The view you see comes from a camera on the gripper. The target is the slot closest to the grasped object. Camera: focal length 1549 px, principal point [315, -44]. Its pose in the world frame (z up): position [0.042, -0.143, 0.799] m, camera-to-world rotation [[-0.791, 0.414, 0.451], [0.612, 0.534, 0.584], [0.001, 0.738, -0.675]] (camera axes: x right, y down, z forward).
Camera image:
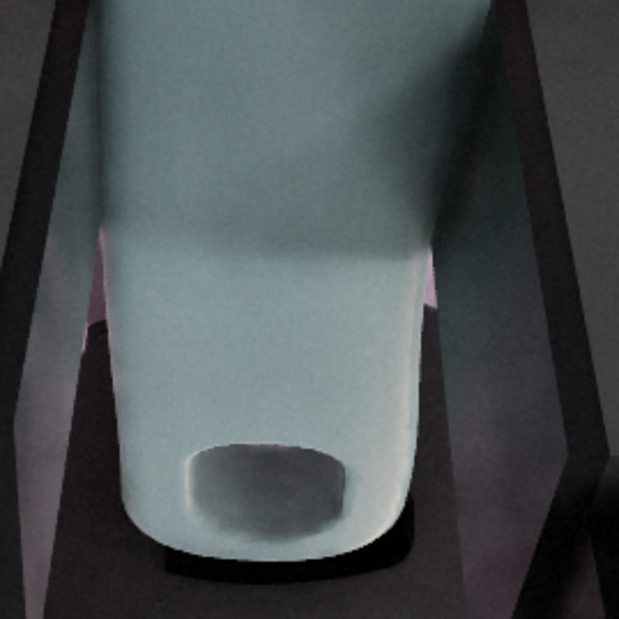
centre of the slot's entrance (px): [278, 527]
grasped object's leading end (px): [267, 518]
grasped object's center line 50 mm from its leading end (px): [268, 182]
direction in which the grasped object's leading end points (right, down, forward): [-0.02, 0.67, 0.74]
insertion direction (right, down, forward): [0.03, 0.50, 0.86]
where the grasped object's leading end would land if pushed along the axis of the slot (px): [271, 532]
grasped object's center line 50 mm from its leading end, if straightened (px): [217, 346]
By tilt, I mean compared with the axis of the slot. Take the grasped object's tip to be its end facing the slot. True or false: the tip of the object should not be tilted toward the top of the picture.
False
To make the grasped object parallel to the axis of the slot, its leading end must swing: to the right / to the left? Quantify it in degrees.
right, 3 degrees
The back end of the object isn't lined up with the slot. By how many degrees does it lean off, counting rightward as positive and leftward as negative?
+3°
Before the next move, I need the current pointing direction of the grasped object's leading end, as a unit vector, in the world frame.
[0.63, 0.78, -0.01]
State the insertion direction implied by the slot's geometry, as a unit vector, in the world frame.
[0.57, 0.79, -0.21]
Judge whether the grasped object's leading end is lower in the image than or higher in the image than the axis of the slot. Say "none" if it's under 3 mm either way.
none
